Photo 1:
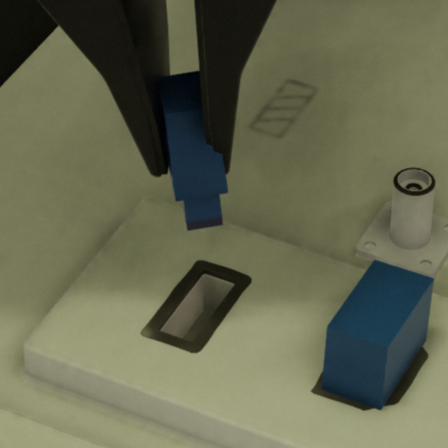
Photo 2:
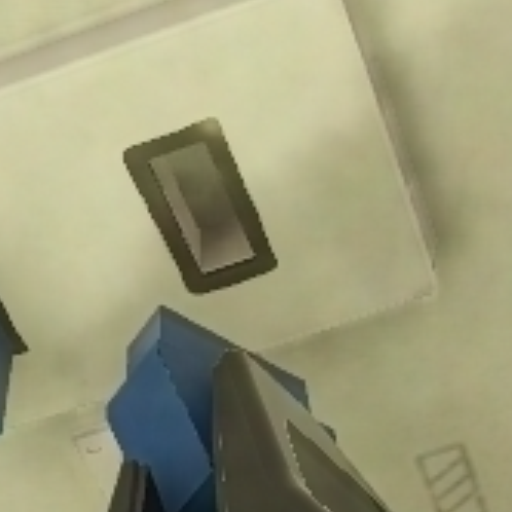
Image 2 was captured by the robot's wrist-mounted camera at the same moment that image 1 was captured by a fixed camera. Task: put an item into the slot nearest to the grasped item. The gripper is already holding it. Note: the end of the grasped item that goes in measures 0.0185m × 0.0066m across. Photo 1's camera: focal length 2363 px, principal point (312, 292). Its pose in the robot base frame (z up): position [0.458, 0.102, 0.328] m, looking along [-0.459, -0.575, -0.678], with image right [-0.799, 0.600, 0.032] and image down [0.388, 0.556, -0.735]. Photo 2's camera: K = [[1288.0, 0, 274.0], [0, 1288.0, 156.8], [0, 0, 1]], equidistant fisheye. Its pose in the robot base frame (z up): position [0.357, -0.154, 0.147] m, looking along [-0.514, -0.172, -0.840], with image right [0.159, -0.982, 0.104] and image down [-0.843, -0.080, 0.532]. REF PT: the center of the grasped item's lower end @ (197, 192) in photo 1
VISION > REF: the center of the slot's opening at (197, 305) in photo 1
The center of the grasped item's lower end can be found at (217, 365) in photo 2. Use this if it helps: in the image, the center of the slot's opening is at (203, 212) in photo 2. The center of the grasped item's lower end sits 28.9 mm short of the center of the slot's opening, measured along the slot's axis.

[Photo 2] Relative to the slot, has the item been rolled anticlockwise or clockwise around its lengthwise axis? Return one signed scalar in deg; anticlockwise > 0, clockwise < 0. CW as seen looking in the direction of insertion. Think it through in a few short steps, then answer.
Across its leading end, its midline runs from (143, 326) to (288, 402)
Matched to the slot, that would run from (185, 296) to (247, 429)
So it's rolled about 36° anticlockwise
Answer: 36
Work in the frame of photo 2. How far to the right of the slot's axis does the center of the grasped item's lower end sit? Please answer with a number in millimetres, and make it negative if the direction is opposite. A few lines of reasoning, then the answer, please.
Leading end at (217, 365), slot at (203, 212)
Gap along the axis ≈ 28.9 mm
Pushed straight in, it lands at (201, 210)
Its miss has a component of 1.7 px to the left
Scale that way ≈ 8.07 px/mm
Offset = 1.7 / 8.07 = 0.2 mm
Answer: -0.2
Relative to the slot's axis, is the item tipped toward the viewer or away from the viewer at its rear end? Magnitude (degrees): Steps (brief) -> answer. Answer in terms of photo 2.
If it were straight, the item would be seen about 42° from end-on
It's seen about 34° from end-on
Its rear end leans 42 - 34 = 8° toward the viewer, so its leading end points away from the viewer
Answer: 8 deg toward
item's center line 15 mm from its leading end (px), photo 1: (190, 134)
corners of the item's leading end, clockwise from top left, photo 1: (172, 160), (207, 154), (223, 224), (187, 231)
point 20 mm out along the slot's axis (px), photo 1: (197, 227)
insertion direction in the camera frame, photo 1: [-0.03, 0.73, 0.68]
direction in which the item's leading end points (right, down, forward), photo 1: [0.05, 0.66, 0.75]
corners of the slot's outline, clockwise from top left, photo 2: (146, 160), (204, 140), (257, 260), (202, 278)
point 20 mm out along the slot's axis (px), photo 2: (213, 314)
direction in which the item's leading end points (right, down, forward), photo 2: [-0.08, -0.42, 0.91]
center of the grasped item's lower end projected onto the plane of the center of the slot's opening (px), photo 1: (197, 306)
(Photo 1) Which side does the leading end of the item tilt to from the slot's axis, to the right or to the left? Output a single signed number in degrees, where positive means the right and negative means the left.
5
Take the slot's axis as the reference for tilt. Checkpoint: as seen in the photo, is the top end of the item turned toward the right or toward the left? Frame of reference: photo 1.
left
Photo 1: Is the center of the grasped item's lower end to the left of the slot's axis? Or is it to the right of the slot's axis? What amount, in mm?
0.0 mm
